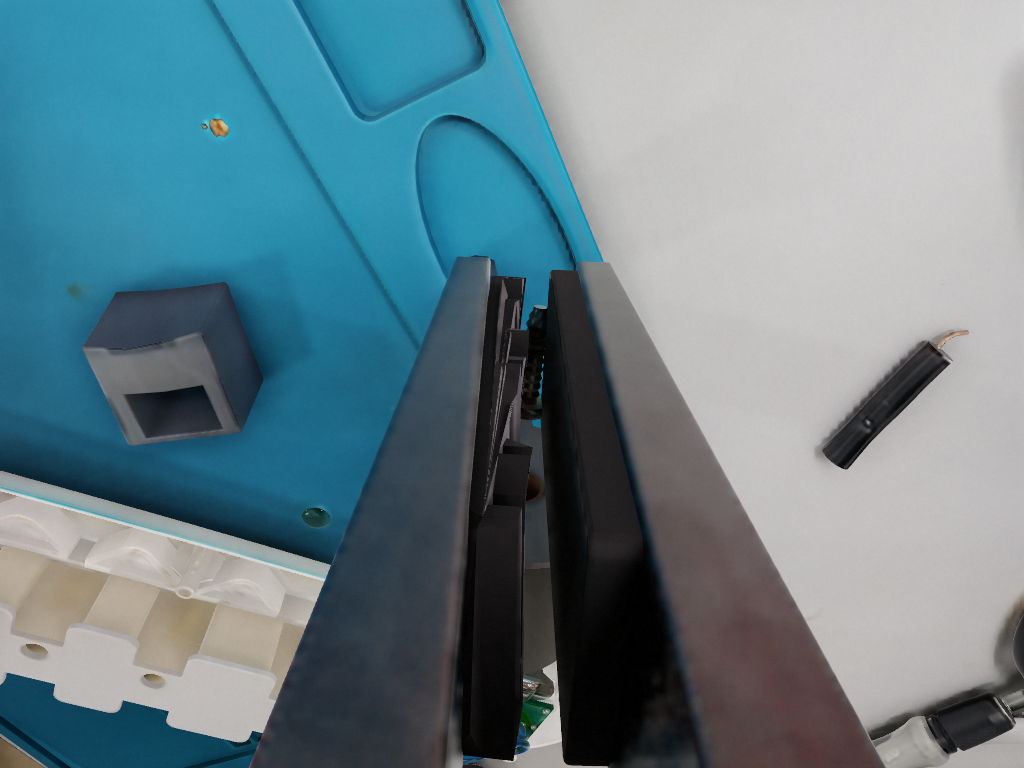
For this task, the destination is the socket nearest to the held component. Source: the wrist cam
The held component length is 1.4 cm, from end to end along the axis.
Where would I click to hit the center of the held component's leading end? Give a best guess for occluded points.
(524, 415)
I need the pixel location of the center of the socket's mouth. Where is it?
(514, 484)
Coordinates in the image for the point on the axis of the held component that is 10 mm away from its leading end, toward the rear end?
(537, 337)
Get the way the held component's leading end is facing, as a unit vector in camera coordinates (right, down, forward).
[-0.14, 0.91, 0.39]
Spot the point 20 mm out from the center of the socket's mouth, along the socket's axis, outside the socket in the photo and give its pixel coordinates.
(541, 347)
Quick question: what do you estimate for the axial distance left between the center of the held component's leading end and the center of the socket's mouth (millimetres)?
9
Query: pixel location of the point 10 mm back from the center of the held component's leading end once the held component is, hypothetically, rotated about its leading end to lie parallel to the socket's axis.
(538, 344)
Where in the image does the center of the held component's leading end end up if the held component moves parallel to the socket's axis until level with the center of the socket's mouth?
(513, 470)
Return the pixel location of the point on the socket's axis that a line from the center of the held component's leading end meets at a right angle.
(525, 428)
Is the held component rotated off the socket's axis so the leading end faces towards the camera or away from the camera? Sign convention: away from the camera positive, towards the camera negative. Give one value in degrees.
-11
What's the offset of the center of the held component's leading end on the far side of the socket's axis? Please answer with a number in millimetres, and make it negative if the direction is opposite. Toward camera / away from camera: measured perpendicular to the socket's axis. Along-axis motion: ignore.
3
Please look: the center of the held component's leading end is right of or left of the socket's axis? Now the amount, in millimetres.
0 mm
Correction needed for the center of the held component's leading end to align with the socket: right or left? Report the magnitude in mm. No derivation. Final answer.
0 mm
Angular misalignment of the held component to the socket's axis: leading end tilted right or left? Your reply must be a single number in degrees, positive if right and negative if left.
2
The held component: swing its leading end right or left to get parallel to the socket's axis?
left
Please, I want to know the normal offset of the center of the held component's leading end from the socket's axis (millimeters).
3
